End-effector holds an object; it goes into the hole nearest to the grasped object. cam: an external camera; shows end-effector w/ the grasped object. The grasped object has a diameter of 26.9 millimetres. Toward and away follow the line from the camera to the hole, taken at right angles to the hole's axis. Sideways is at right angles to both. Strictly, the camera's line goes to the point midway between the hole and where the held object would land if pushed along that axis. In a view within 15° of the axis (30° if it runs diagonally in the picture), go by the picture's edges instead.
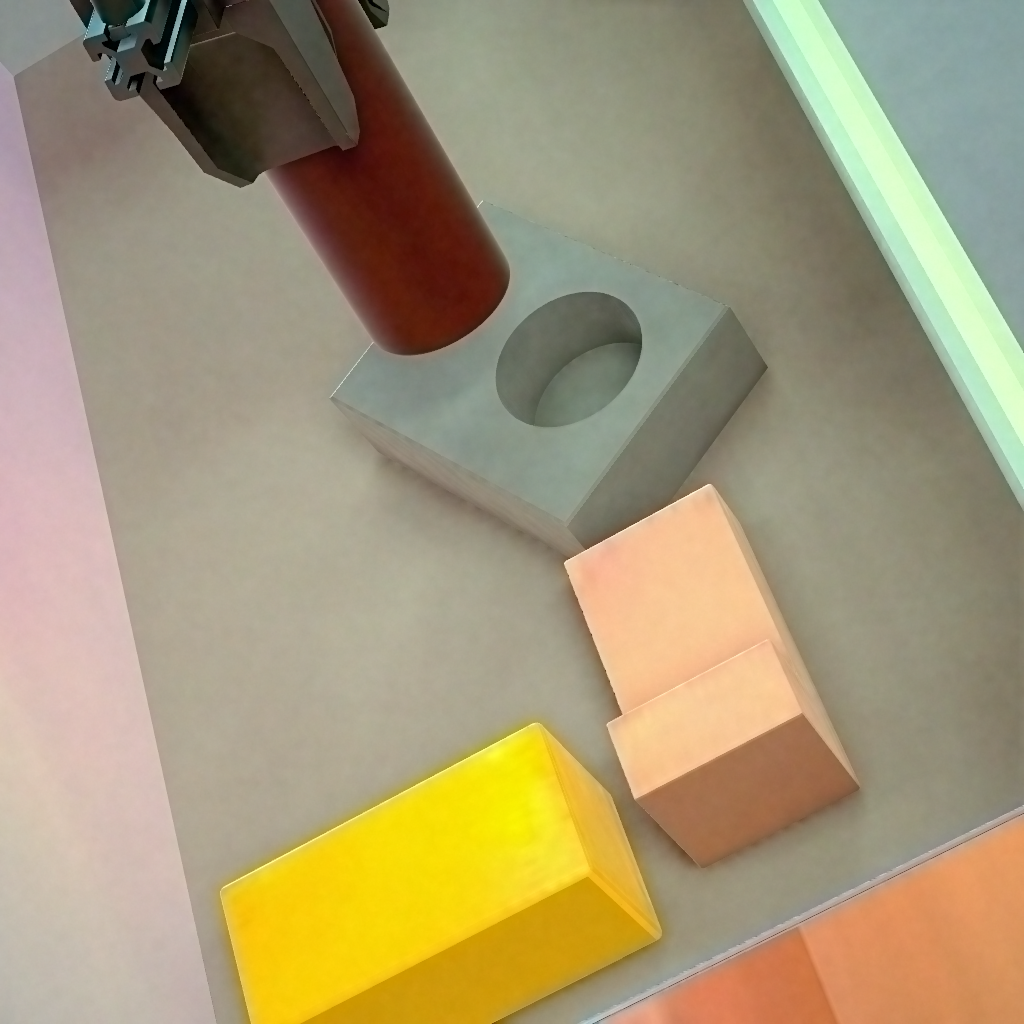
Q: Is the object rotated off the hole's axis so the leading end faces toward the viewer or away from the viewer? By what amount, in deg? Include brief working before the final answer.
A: If it were straight, the object would be seen about 45° from end-on
It's seen about 57° from end-on
Its upper end leans 57 - 45 = 12° away from the viewer, so its leading end points toward the viewer
Answer: 12° toward

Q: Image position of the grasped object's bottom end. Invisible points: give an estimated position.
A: x=440, y=301

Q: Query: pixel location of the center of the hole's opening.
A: x=568, y=358

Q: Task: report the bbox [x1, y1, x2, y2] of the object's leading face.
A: [370, 246, 511, 357]

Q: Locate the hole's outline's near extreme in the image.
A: x=605, y=406

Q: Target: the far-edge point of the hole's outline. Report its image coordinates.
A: x=531, y=312

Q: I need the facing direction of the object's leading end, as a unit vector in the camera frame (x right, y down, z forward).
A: [0.42, 0.66, 0.63]

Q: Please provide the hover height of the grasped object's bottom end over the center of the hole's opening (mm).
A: 24.4

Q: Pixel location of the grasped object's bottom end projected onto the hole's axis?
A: x=510, y=281

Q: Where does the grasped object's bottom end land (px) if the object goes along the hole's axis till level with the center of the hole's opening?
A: x=500, y=376

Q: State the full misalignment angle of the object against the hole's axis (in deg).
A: 13

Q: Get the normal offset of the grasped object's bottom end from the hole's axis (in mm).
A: 13.1
